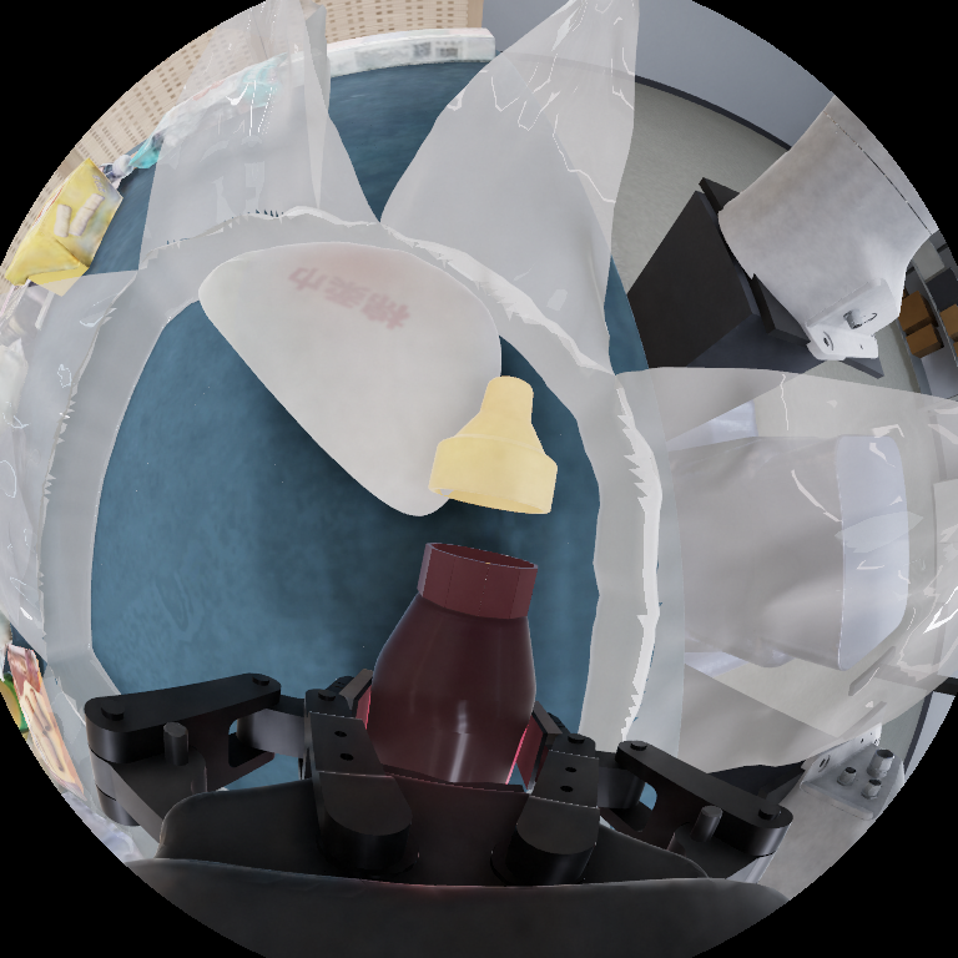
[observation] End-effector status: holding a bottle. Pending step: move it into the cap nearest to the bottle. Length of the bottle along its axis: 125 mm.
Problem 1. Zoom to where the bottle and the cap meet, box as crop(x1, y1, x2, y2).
crop(240, 390, 750, 900)
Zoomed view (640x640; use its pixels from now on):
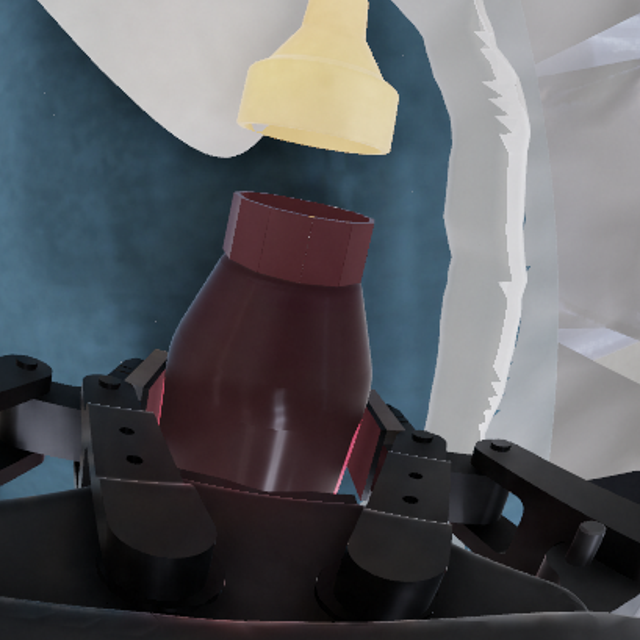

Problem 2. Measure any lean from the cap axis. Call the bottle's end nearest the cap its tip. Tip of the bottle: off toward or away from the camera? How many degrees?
Toward, 3.5°

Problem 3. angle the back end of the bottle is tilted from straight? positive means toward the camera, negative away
-3.5°

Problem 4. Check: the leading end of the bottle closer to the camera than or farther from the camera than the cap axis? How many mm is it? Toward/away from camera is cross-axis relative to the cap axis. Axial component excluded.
Hard to tell from this view: probably between 15.0 mm closer and 4.0 mm farther. A closer look or another angle would help.

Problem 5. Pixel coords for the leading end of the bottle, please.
(305, 206)

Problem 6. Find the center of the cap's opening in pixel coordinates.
(312, 140)

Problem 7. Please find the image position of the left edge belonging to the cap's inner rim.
(244, 126)

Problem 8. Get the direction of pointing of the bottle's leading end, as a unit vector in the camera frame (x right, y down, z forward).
[0.21, -0.97, 0.10]

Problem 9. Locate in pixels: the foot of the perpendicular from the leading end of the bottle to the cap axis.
(299, 204)

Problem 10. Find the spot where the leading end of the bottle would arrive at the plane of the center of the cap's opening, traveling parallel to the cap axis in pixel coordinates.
(318, 138)

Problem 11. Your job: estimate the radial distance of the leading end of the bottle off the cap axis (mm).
7.7
